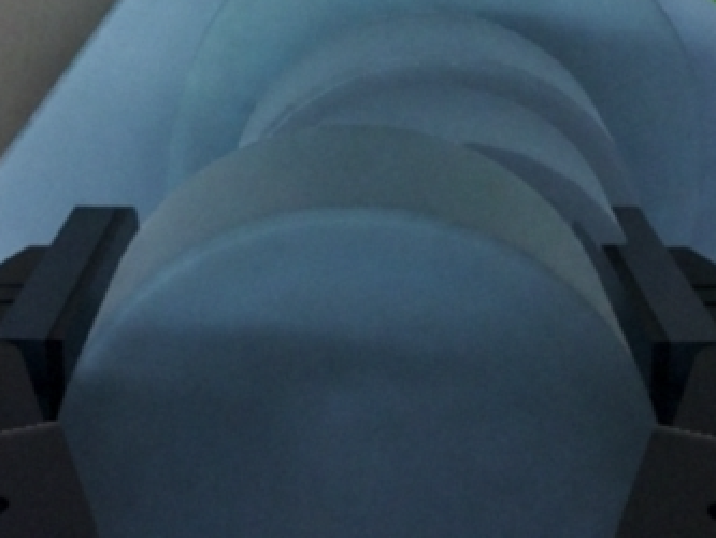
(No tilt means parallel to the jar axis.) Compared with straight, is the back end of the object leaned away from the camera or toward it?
Toward the camera
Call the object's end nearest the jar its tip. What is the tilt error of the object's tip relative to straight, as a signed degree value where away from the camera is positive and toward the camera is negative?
+2°
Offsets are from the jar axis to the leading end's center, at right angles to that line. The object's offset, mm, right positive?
-10 mm
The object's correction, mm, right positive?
10 mm
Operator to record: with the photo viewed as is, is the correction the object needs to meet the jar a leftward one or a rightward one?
Rightward
